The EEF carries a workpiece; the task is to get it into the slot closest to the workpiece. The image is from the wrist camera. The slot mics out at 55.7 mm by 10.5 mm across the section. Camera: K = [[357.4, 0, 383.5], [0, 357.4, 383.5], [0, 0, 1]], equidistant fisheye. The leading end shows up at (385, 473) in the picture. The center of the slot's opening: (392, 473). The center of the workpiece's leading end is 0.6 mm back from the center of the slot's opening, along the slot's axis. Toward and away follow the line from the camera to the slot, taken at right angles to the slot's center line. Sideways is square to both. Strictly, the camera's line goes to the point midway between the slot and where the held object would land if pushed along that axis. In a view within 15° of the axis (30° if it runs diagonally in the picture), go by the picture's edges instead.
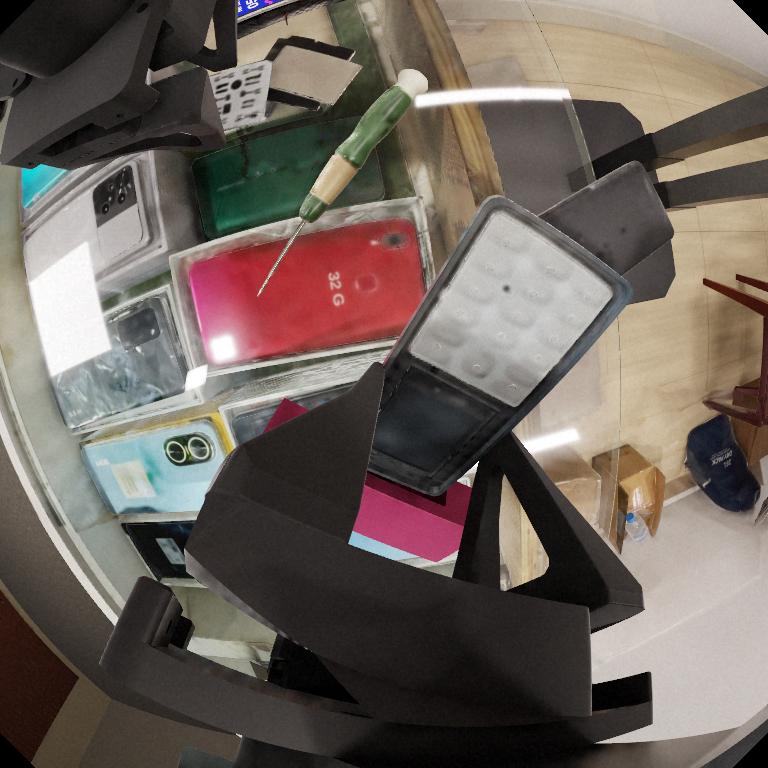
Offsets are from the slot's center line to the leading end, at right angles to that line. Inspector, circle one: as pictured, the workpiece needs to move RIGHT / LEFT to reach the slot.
Right
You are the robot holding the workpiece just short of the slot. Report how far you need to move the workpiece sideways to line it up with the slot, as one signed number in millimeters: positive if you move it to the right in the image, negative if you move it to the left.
+2.0 mm
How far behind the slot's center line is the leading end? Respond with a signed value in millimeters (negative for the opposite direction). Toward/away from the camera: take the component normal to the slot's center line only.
-3.0
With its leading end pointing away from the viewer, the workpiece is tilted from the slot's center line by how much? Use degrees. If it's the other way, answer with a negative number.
1
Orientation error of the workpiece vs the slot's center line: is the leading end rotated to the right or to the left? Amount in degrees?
right, 1°
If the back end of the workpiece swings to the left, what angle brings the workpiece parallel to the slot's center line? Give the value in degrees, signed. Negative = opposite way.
-1
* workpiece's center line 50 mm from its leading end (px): (449, 396)
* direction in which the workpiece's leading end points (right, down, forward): [-0.42, 0.67, 0.61]
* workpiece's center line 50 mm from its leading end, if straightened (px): (452, 396)
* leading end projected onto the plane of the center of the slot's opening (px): (385, 474)
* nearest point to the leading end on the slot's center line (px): (392, 472)
